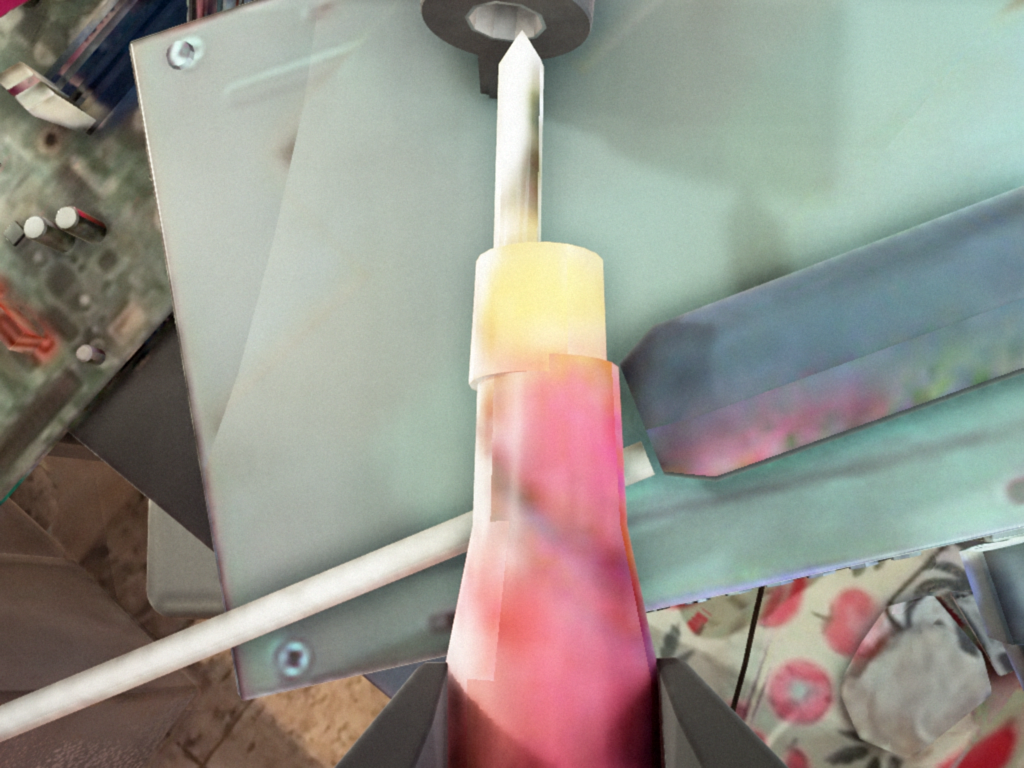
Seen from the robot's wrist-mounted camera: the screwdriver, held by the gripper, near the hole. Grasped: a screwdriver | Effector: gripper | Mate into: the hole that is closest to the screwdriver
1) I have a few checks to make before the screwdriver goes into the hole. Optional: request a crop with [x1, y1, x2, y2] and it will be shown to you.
[370, 0, 650, 280]
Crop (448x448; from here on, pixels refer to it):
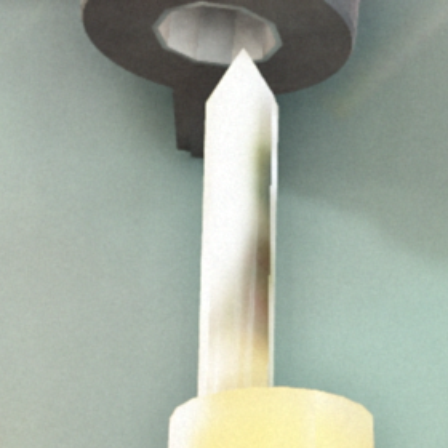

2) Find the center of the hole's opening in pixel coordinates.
[217, 35]

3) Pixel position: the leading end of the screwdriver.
[243, 47]

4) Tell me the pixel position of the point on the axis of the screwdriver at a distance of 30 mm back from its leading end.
[236, 407]

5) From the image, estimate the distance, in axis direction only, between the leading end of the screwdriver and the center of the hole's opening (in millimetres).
1.9 mm

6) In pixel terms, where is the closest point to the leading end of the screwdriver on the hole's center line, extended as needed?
[215, 58]

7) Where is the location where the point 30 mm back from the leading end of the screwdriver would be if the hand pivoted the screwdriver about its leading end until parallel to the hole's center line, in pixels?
[205, 416]

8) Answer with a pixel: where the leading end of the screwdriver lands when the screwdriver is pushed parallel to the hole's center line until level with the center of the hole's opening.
[245, 25]

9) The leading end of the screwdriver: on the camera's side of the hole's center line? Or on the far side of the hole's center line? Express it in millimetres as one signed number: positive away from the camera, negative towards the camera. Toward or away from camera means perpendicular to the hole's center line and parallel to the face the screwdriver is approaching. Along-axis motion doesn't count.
-2.3

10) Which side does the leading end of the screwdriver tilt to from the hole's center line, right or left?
Left

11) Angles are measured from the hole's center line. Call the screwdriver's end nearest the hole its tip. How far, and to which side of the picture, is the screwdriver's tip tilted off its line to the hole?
4.2° to the left

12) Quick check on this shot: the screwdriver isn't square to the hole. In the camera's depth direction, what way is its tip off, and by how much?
Away from the camera, 5.8°

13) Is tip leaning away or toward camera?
away
